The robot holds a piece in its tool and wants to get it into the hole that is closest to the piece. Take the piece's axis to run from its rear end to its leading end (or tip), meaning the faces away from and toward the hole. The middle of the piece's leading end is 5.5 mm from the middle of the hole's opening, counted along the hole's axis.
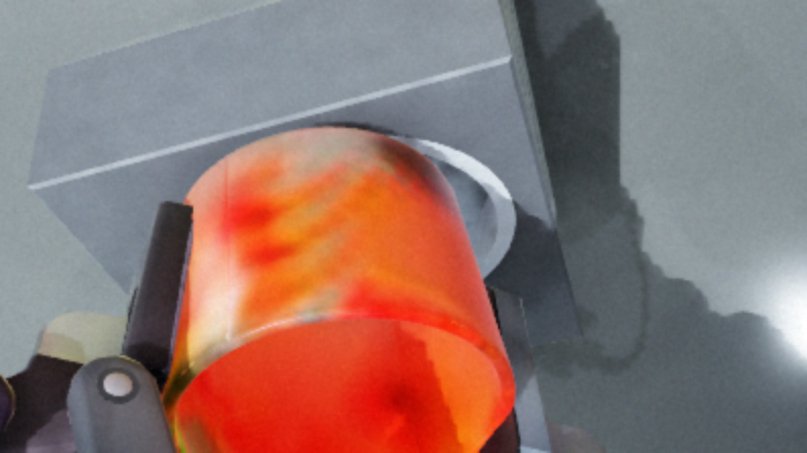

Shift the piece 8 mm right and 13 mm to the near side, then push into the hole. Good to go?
Not yet. That move goes the wrong way. Swing the piece's rear end 3° left and 6° to the far side, pivoting on its leading end. Shift the piece 8 mm right and 13 mm to the far side. Then push it straight in.

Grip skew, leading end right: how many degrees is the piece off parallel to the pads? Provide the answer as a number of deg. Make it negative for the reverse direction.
-8
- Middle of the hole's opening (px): (360, 239)
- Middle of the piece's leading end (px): (316, 226)
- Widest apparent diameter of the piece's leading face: 278 px
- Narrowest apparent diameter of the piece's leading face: 189 px
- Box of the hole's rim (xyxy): [223, 148, 497, 313]
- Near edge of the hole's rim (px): (356, 148)
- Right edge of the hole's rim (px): (497, 229)
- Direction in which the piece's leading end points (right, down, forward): [-0.11, -0.68, 0.73]
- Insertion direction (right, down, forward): [-0.06, -0.75, 0.66]
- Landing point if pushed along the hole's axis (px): (315, 204)
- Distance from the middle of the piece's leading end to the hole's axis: 15 mm
